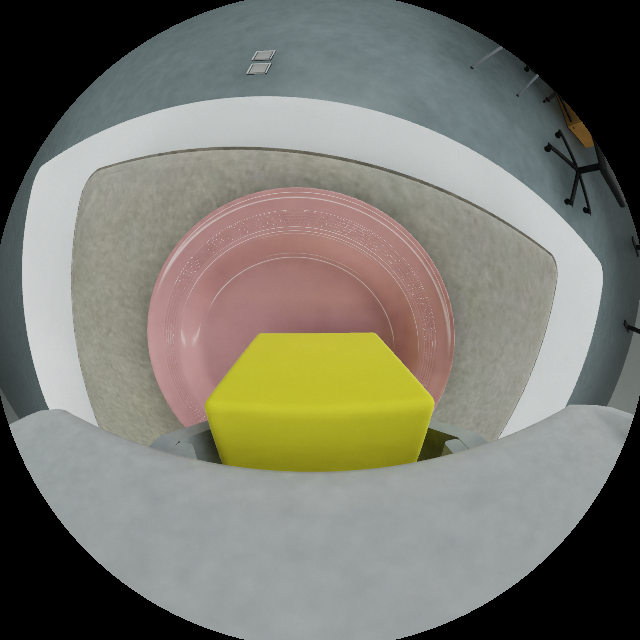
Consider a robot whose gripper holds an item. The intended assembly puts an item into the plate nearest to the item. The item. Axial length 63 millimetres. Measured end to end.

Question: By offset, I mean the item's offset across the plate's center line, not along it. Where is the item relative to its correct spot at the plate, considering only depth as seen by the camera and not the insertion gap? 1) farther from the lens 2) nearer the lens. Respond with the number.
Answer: 1

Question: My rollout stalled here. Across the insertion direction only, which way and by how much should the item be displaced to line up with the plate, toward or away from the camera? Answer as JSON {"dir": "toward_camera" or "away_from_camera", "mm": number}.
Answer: {"dir": "toward_camera", "mm": 2}

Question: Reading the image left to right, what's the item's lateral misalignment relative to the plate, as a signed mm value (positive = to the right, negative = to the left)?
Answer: +15 mm
